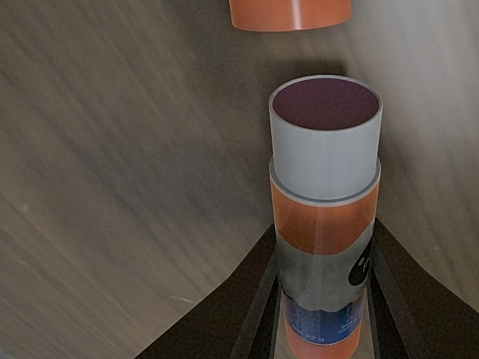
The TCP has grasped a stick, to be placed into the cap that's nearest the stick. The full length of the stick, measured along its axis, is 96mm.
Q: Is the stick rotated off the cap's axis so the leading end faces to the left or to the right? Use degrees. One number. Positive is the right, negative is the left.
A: 3

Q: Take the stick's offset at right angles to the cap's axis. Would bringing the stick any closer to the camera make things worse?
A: Yes

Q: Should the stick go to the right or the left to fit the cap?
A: It should go to the left.

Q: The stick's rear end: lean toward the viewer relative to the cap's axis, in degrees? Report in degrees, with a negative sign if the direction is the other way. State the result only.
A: -8

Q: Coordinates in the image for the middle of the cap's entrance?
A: [292, 19]

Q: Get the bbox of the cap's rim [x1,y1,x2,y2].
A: [236, 10, 347, 30]

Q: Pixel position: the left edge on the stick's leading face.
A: [268, 100]

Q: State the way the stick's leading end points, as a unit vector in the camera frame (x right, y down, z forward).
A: [0.00, -0.82, -0.57]

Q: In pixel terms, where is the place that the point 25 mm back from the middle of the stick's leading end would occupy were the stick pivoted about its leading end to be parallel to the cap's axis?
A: [330, 194]

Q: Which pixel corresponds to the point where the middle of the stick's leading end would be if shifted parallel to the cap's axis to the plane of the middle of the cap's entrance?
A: [322, 30]

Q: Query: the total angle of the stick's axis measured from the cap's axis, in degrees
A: 8
